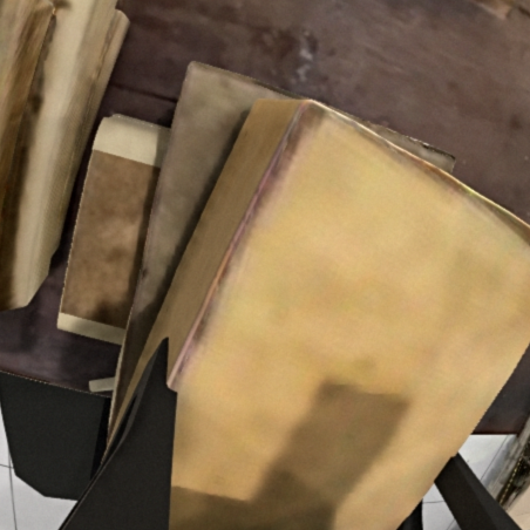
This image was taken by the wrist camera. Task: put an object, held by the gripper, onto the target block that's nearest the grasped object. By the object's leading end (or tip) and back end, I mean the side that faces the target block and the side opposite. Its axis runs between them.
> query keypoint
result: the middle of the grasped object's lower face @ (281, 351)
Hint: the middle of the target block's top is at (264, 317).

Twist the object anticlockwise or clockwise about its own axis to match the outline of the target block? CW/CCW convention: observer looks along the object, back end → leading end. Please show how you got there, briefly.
Across its leading end, its midline runs from (203, 494) to (382, 157)
Matched to the target block, that would run from (227, 497) to (354, 144)
So it's rolled about 8° clockwise
Final answer: anticlockwise
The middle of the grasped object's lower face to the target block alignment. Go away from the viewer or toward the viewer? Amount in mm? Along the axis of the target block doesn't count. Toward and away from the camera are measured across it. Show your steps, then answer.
Leading end at (281, 351), target block at (264, 317)
Gap along the axis ≈ 12.5 mm
Pushed straight on, it lands at (274, 333)
Its miss has a component of 18.2 px away from the viewer
Scale that way ≈ 2.51 px/mm
Offset = 18.2 / 2.51 = 7.3 mm
Final answer: 7.3 mm toward
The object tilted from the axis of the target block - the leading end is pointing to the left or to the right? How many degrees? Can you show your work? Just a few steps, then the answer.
Leading end at (281, 351)
30 mm back along its center line: (306, 404)
If it were straight, that would be at (302, 406)
The difference has a component of 4.6 px to the right
At about 3.67 px/mm, that's 4.6 / 3.67 = 1.3 mm
Its back end leans asin(1.3 / 30) = 2° that way, so its leading end points to the left
Final answer: 2° left
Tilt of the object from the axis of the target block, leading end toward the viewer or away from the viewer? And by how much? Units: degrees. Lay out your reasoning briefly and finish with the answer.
Leading end at (281, 351)
30 mm back along its center line: (306, 404)
If it were straight, that would be at (302, 406)
The difference has a component of 0.5 px toward the viewer
At about 2.75 px/mm, that's 0.5 / 2.75 = 0.2 mm
Its back end leans asin(0.2 / 30) = 0° that way
Final answer: 0°
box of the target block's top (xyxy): [95, 58, 458, 480]
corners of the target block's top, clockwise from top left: (190, 58), (458, 156), (317, 480), (95, 448)
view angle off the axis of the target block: 29°
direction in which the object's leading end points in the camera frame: [-0.25, -0.28, 0.93]
